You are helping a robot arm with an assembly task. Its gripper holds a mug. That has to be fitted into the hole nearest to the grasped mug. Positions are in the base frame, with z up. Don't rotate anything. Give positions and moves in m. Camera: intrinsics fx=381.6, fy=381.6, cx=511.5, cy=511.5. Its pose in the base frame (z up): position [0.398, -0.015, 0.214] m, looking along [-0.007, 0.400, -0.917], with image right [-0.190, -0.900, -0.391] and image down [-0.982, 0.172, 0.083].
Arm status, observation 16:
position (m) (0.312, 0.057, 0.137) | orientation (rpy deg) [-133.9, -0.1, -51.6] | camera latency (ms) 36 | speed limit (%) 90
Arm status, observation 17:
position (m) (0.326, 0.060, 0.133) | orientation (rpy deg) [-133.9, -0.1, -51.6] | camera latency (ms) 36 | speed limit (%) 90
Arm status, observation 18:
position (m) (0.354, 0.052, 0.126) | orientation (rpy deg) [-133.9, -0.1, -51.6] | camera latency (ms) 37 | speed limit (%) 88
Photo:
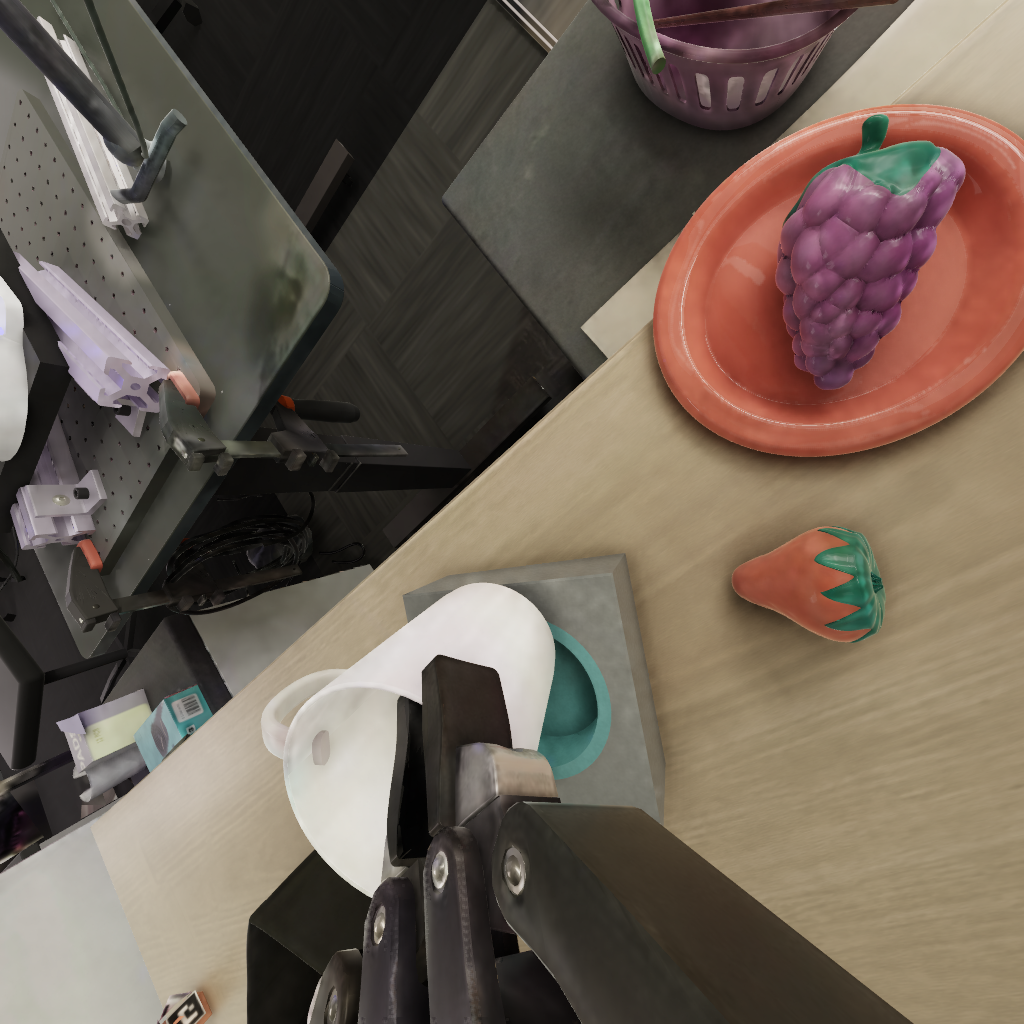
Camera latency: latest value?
37 ms
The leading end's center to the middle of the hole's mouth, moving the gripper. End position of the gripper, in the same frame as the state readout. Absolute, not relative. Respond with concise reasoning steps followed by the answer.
Now at (0.354, 0.052, 0.126)
Move by (-0.029, -0.011, -0.007)
x: 0.354 - 0.029 = 0.325
y: 0.052 - 0.011 = 0.041
z: 0.126 - 0.007 = 0.119
=> (0.325, 0.041, 0.119)
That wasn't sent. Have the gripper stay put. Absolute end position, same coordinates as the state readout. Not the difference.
(0.354, 0.052, 0.126)
